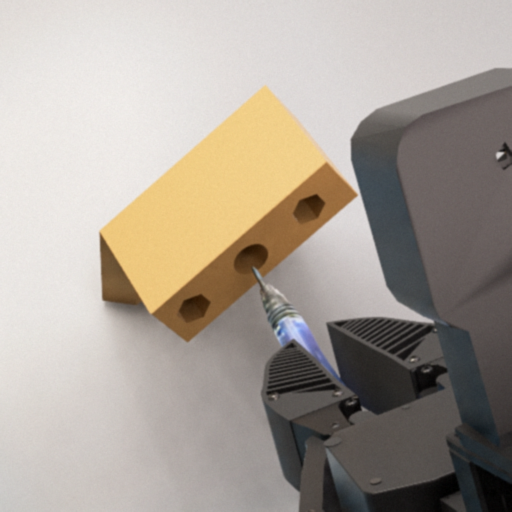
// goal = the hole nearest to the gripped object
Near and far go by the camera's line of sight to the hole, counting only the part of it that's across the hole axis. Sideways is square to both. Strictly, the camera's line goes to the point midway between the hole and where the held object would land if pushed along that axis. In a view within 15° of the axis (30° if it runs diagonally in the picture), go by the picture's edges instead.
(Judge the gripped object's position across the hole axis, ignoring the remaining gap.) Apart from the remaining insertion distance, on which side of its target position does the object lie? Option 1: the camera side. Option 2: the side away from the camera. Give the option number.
2
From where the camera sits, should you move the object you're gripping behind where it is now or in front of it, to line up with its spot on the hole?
In front
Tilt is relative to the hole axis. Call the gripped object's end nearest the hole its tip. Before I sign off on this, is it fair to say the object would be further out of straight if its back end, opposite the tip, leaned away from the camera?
Yes
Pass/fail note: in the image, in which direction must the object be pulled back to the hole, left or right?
Right
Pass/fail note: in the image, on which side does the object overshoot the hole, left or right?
Left
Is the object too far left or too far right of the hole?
left
